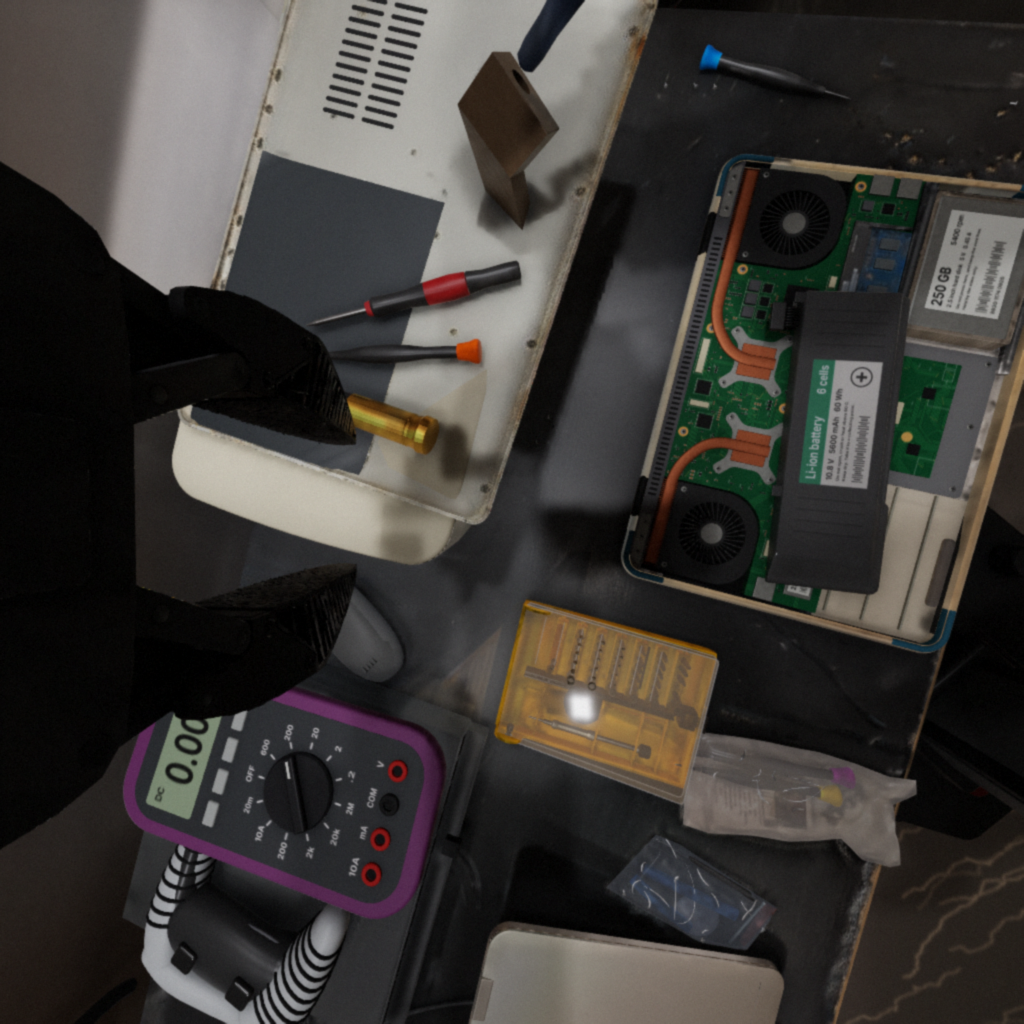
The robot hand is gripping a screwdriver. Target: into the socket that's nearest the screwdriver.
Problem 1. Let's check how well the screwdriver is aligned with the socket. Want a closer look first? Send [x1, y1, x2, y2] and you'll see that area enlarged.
[440, 0, 590, 150]
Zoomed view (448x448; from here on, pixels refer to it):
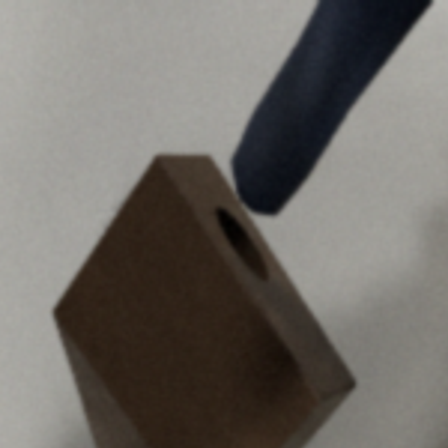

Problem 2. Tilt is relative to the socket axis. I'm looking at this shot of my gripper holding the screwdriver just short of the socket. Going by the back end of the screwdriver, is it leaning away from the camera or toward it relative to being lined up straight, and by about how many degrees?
Toward the camera, 4°

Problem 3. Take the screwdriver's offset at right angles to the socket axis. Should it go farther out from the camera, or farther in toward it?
Farther out from the camera, 7 mm.

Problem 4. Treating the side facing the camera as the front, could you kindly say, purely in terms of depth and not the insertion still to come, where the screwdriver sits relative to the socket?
In front of it

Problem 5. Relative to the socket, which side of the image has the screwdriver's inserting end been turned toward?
Right

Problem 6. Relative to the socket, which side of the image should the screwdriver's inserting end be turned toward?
Left

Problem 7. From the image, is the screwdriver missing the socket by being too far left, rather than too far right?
Yes

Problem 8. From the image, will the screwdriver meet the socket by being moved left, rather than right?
No

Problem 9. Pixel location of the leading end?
(246, 200)

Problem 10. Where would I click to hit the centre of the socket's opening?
(243, 244)

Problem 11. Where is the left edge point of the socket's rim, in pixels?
(216, 207)

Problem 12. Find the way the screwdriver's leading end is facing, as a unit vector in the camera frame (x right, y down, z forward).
[-0.62, 0.31, 0.72]

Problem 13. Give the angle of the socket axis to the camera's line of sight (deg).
76°

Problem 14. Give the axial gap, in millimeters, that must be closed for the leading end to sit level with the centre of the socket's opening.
6 mm

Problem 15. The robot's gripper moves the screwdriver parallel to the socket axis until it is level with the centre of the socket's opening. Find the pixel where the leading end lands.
(220, 235)

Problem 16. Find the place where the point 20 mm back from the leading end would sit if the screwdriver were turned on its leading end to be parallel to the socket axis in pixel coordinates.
(344, 64)
